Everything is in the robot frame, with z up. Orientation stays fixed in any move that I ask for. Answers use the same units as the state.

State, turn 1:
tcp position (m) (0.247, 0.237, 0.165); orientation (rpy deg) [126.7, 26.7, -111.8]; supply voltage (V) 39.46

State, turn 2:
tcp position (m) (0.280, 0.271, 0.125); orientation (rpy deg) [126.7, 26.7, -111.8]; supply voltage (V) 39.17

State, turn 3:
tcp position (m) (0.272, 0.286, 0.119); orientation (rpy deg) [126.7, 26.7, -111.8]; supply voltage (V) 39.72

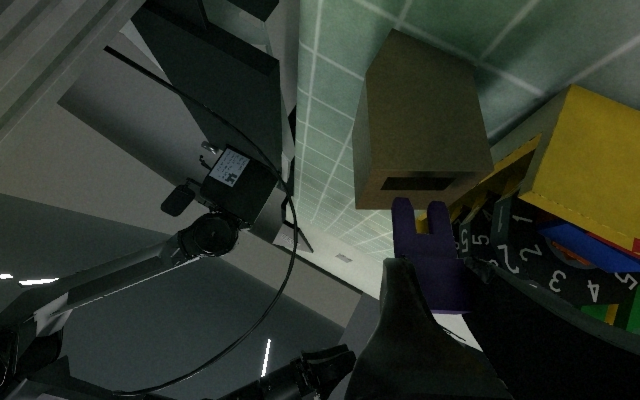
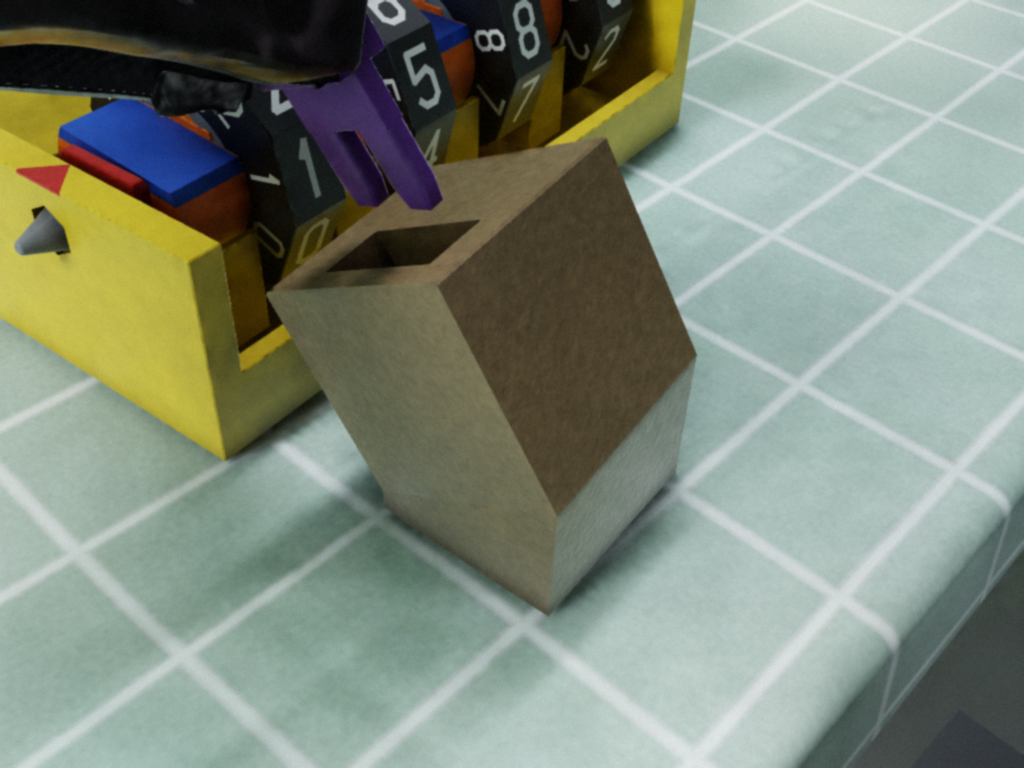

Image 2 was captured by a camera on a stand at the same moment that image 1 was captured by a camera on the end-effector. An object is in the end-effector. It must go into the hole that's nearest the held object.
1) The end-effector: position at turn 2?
(0.280, 0.271, 0.125)
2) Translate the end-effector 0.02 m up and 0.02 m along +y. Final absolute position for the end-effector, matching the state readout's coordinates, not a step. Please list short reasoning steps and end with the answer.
Now at (0.272, 0.286, 0.119)
Move by (0.000, 0.020, 0.020)
x: 0.272 + 0.000 = 0.272
y: 0.286 + 0.020 = 0.306
z: 0.119 + 0.020 = 0.139
Answer: (0.272, 0.306, 0.139)
